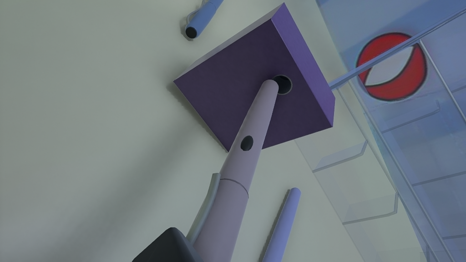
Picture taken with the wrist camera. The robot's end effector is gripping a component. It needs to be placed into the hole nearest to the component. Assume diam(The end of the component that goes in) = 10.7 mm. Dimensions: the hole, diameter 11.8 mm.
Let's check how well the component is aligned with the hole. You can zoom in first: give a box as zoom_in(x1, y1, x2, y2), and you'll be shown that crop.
zoom_in(220, 50, 320, 150)
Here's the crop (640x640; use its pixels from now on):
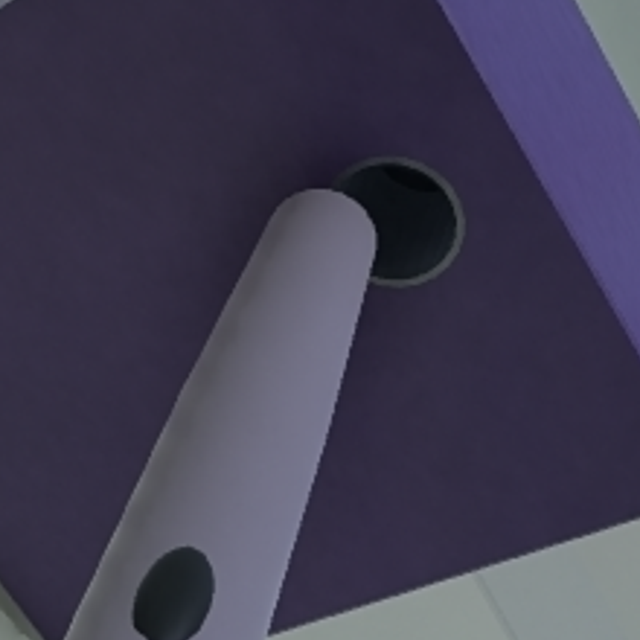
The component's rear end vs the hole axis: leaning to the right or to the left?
Right
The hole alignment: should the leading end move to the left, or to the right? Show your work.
Leading end at [324, 230], hole at [391, 223]
Gap along the axis ≈ 2.9 mm
Pushed straight in, it lands at [331, 216]
Its miss has a component of 57.2 px to the left
Scale that way ≈ 10.84 px/mm
Offset = 57.2 / 10.84 = 5.3 mm
Final answer: Right
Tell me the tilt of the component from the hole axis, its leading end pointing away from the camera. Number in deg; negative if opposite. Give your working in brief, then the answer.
If it were straight, the component would be seen about 30° from end-on
It's seen about 26° from end-on
Its rear end leans 30 - 26 = 4° nearer to the camera, so its leading end points further from the camera
Final answer: +4
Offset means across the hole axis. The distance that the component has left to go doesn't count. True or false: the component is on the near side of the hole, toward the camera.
False
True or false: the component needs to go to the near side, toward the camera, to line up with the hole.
True
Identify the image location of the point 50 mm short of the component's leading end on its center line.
[206, 539]
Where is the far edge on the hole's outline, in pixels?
[367, 274]
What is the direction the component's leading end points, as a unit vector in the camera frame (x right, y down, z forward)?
[0.27, -0.56, 0.79]
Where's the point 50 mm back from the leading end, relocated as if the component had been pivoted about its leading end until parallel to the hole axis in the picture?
[166, 559]
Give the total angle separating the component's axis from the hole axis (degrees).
4 degrees
